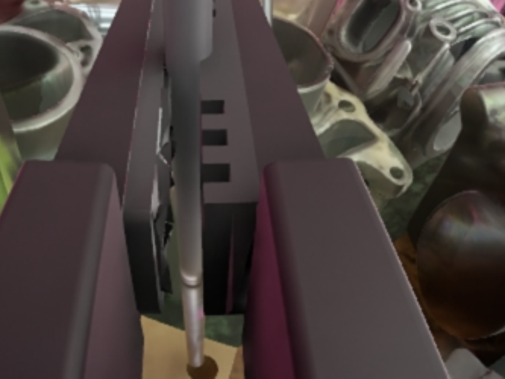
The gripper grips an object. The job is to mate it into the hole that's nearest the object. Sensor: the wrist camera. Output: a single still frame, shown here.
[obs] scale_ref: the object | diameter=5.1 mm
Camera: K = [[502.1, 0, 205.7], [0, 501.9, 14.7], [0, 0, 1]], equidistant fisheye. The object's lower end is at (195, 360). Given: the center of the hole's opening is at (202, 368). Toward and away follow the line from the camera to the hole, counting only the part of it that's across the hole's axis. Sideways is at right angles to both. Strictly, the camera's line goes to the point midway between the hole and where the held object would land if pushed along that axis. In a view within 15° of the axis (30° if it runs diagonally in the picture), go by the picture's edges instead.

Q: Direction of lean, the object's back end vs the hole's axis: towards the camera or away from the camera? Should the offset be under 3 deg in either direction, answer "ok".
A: towards
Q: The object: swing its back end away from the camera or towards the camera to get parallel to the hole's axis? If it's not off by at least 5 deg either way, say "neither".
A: away
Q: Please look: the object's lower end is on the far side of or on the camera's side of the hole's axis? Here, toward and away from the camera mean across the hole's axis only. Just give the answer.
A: camera's side
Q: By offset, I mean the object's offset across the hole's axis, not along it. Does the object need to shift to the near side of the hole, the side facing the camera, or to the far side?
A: far
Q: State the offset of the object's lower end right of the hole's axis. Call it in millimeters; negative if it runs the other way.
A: -3.3
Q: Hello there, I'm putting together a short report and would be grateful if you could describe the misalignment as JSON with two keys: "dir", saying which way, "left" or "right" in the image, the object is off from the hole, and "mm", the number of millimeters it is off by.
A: {"dir": "left", "mm": 3.3}
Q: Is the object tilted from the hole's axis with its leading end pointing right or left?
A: right
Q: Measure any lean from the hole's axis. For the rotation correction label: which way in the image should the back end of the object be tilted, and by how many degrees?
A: Right, 6°
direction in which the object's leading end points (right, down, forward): [-0.01, 0.79, 0.62]
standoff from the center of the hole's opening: 7.9 mm
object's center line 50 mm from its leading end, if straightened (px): (233, 296)
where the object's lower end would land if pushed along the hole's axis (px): (191, 368)
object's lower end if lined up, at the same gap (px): (207, 361)
